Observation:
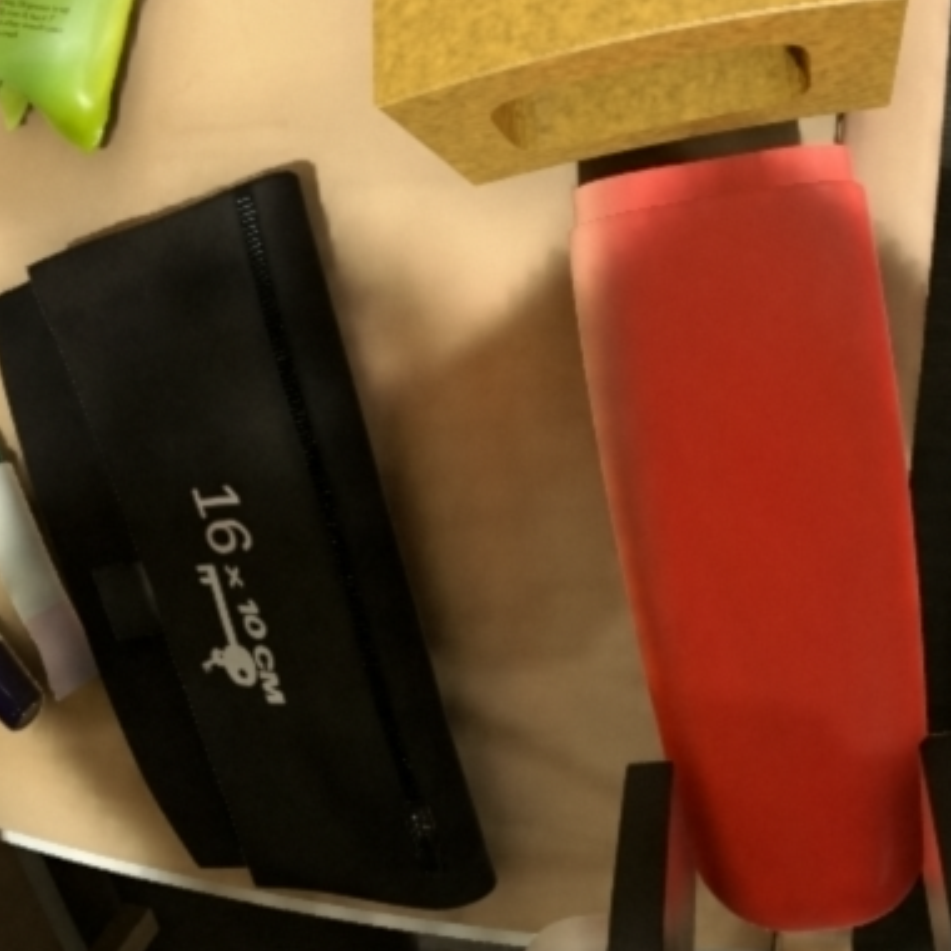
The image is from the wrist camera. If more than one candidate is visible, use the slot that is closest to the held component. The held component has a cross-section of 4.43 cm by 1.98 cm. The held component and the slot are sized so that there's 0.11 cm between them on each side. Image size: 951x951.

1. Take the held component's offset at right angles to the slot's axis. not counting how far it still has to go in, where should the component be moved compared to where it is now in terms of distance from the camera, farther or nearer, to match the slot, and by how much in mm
nearer, 8 mm

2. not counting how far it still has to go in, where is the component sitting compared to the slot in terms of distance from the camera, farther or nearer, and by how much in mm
farther, 8 mm

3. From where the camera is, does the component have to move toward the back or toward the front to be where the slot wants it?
front

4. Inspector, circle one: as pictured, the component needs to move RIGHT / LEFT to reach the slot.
Left

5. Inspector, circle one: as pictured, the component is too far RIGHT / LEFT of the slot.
Right
